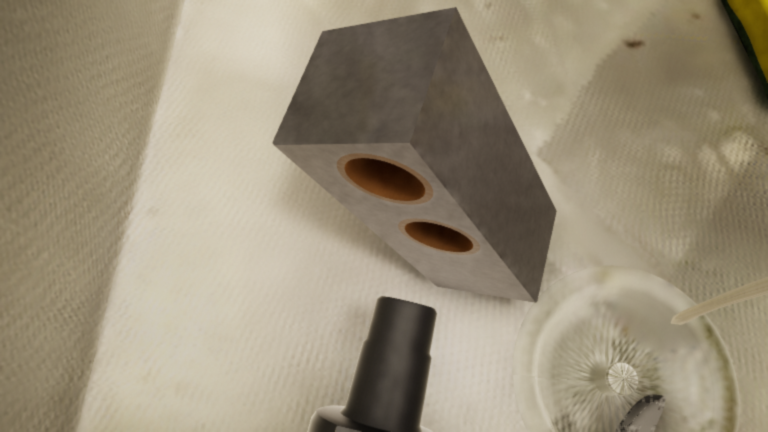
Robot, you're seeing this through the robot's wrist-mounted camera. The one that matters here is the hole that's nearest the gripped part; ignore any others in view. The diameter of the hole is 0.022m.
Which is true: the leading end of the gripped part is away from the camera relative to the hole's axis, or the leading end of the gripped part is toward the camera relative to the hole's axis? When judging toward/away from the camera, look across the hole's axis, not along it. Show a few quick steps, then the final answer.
Leading end at [407, 302], hole at [438, 237]
Gap along the axis ≈ 24.1 mm
Pushed straight in, it lands at [430, 226]
Its miss has a component of 8.8 px toward the camera
Scale that way ≈ 1.12 px/mm
Offset = 8.8 / 1.12 = 7.9 mm
=> Toward

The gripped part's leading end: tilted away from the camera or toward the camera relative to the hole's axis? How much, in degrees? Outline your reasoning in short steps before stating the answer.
If it were straight, the gripped part would be seen about 78° from end-on
It's seen about 86° from end-on
Its back end leans 86 - 78 = 8° away from the camera, so its leading end points toward the camera
=> Toward, 8°

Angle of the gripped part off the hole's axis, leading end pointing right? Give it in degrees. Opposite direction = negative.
-4
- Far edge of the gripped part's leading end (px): [407, 304]
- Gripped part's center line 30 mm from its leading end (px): [383, 412]
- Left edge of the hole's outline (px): [404, 227]
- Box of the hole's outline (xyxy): [404, 221, 473, 252]
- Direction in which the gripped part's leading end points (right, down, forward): [0.23, -0.95, 0.21]
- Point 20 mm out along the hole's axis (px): [420, 298]
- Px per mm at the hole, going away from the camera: 1.1
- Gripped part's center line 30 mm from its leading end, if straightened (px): [374, 411]
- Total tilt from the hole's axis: 9°
